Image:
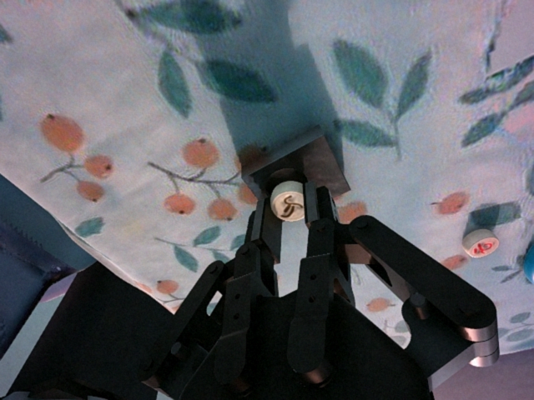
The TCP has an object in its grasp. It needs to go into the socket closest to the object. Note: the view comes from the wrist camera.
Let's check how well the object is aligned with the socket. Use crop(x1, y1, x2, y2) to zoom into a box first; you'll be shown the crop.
crop(230, 140, 330, 240)
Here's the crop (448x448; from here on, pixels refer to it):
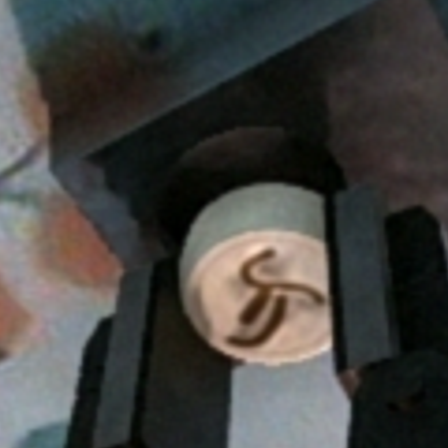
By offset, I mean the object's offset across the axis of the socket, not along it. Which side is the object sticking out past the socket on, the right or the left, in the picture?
right
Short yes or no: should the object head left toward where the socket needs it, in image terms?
Yes
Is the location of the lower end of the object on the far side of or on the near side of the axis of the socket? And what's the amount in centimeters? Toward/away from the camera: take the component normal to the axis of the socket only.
Far side, 0.49 cm
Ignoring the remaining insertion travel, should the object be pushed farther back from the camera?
No.
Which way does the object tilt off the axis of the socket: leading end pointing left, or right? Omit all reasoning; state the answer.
Right
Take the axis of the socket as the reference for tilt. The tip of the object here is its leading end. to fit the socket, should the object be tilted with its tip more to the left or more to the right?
left
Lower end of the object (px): (271, 253)
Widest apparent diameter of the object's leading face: 174 px
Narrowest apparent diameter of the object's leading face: 138 px
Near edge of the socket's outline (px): (233, 129)
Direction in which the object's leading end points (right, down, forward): [0.07, -0.61, 0.79]
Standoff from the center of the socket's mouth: 0.40 cm
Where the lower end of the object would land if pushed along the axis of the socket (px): (267, 236)
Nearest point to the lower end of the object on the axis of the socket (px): (256, 227)
